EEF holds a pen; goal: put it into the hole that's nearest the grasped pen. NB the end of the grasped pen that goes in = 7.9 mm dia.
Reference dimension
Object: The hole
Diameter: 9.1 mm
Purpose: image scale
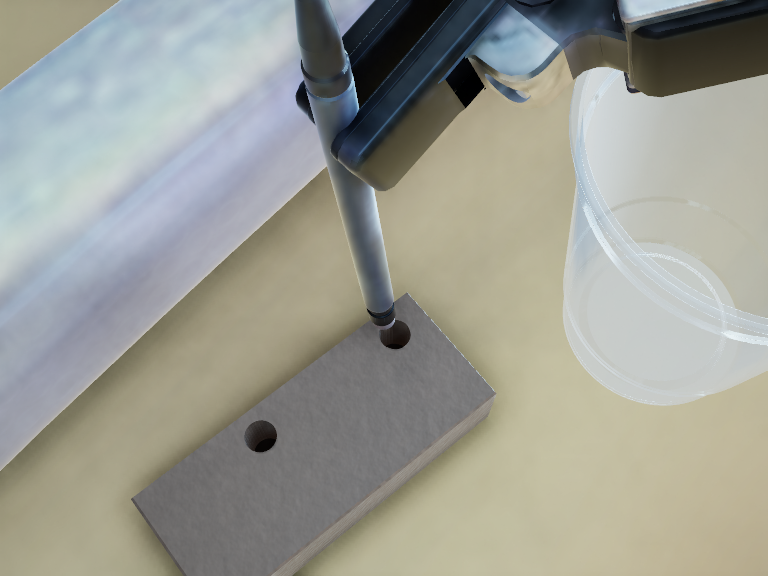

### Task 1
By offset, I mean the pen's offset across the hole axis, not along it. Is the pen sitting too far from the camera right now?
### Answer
Yes
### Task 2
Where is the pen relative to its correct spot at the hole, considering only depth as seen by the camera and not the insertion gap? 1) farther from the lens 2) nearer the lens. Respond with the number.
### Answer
1
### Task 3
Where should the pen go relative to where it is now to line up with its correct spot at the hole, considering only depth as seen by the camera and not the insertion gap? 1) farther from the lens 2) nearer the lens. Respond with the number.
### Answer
2
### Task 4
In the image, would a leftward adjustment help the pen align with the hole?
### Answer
No
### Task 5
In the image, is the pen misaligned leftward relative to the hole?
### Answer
Yes
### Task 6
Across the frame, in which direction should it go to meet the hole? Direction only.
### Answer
right
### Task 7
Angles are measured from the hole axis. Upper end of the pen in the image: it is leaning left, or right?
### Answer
left
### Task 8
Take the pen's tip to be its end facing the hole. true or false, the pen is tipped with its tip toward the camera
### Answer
false
